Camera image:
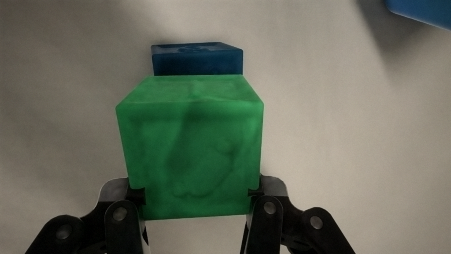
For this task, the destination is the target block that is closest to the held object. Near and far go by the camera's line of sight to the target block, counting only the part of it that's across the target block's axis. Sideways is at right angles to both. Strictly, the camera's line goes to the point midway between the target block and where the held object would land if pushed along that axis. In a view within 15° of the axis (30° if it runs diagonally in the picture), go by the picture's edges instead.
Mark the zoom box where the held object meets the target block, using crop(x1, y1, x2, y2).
crop(90, 0, 280, 190)
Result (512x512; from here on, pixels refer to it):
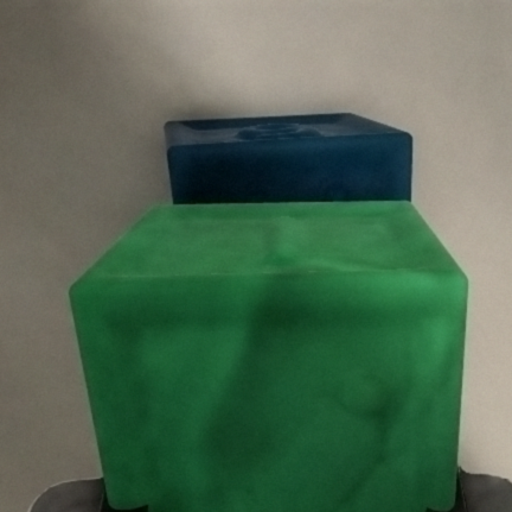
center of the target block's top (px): (302, 260)
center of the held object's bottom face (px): (289, 321)
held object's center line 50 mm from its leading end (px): (281, 441)
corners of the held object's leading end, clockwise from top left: (149, 203), (413, 198), (407, 421), (179, 431)
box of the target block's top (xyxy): [164, 132, 414, 379]
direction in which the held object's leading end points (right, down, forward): [-0.08, -0.40, 0.91]
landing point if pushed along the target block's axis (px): (281, 303)
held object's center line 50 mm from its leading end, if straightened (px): (346, 440)
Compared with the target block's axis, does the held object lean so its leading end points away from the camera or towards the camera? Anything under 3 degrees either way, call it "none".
away
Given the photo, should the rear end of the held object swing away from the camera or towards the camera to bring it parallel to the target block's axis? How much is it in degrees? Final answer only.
away, 6.1 degrees
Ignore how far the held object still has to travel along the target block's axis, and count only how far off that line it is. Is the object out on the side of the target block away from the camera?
Yes
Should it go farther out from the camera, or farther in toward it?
Farther in toward the camera, 7.0 mm.
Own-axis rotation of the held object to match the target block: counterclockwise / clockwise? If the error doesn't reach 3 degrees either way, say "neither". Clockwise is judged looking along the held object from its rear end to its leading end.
neither
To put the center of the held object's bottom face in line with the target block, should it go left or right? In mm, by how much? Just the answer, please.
right, 9.5 mm
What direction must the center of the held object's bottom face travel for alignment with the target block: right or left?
right
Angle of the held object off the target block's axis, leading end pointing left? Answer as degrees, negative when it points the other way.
-9.9
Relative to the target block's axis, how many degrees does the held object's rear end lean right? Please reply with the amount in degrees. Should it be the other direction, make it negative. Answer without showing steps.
-9.9
